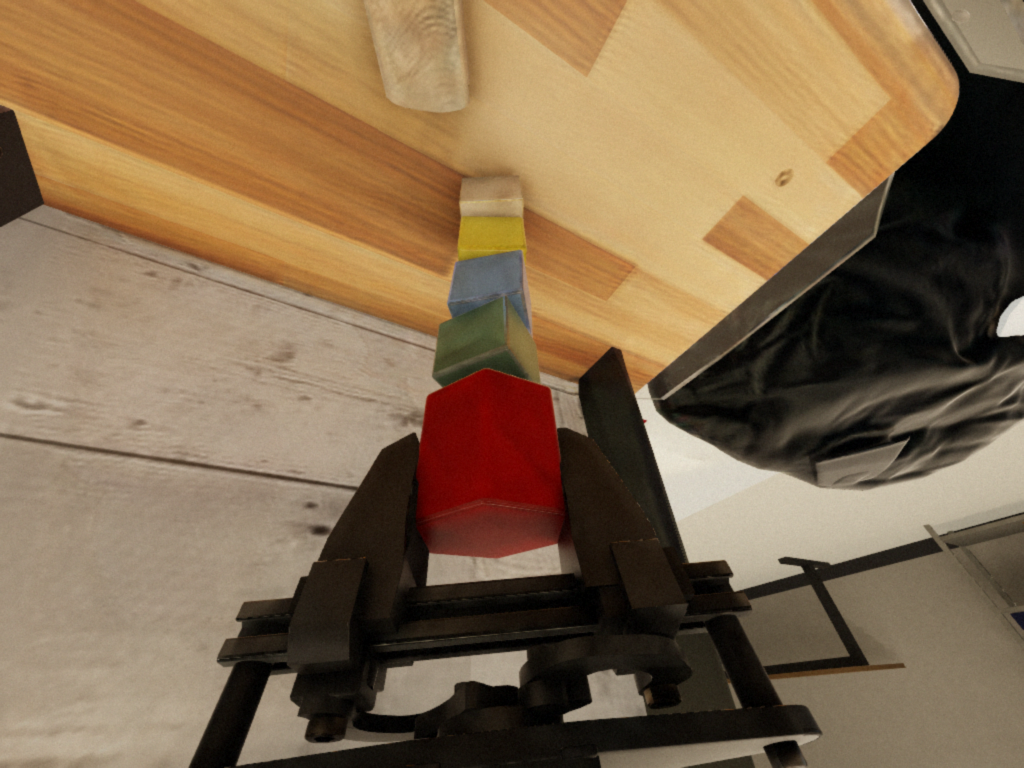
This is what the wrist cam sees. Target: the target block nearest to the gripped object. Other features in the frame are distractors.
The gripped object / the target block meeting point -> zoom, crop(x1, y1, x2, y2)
crop(360, 260, 720, 620)
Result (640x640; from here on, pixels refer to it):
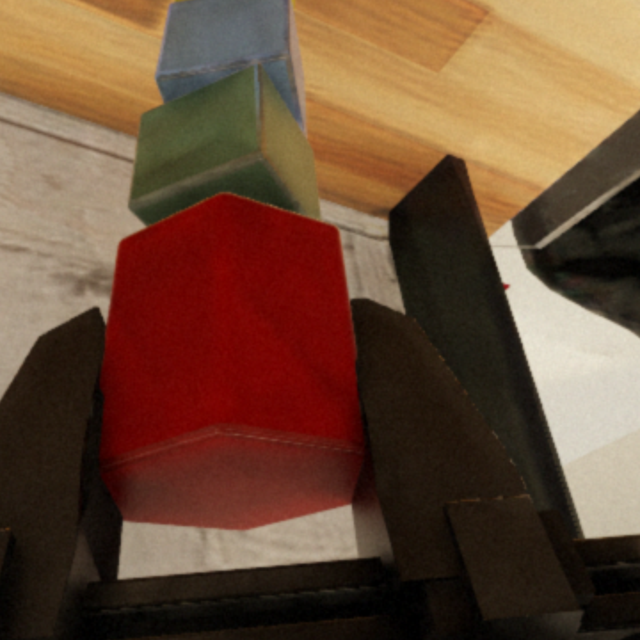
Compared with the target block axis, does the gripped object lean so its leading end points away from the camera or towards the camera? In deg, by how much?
towards, 1°
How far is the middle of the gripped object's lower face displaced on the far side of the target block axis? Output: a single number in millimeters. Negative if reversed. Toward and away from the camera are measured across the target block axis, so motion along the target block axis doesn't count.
-3
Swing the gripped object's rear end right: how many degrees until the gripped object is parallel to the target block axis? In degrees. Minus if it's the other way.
0
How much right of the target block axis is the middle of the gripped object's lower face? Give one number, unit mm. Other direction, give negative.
0
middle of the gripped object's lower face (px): x=233, y=268
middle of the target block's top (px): x=229, y=227
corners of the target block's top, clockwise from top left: x=123, y=210, x=264, y=152, x=326, y=243, x=202, y=286
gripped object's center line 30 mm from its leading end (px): x=240, y=427
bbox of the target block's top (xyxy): [123, 152, 326, 286]
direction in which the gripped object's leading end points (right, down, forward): [-0.07, -0.76, 0.65]
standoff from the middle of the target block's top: 12 mm
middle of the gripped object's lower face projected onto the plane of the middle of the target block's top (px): x=231, y=218
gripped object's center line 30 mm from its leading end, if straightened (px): x=238, y=425
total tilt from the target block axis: 1°
